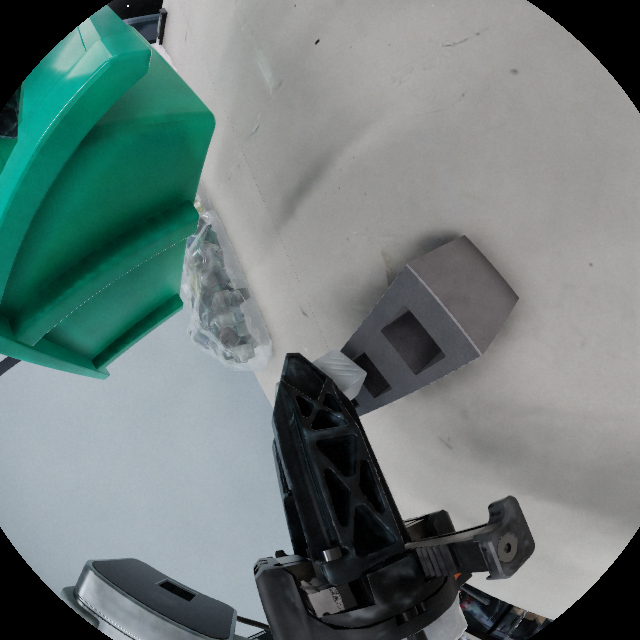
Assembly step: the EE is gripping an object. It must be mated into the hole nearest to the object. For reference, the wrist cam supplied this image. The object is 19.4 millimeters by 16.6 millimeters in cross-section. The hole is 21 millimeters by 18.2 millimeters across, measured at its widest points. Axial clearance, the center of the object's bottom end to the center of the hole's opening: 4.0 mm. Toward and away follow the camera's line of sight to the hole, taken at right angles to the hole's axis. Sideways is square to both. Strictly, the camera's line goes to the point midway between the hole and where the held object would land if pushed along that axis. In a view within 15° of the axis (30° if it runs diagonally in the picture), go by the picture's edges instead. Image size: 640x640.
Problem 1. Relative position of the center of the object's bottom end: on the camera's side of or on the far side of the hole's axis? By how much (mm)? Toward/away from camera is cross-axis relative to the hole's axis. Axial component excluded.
Far side, 6.8 mm
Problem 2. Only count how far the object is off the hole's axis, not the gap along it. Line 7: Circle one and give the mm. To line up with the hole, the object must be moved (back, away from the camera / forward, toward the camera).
Forward, toward the camera, 6.8 mm
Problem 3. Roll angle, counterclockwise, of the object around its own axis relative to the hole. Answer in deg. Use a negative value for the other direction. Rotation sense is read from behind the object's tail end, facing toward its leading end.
+20
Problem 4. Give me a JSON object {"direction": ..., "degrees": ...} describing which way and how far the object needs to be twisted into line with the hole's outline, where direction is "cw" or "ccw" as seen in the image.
{"direction": "cw", "degrees": 20}
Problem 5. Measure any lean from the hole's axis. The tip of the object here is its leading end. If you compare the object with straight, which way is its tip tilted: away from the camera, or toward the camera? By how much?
Away from the camera, 11 degrees
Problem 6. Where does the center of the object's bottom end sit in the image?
x=347, y=371
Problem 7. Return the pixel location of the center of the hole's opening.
x=368, y=375
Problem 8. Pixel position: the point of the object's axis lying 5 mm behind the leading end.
x=340, y=376
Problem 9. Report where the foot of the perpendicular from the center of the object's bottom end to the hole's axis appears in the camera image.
x=362, y=380
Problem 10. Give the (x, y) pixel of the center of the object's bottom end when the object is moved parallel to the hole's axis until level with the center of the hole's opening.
x=353, y=367
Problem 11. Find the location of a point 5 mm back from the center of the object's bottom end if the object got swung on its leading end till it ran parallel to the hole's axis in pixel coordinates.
x=339, y=377
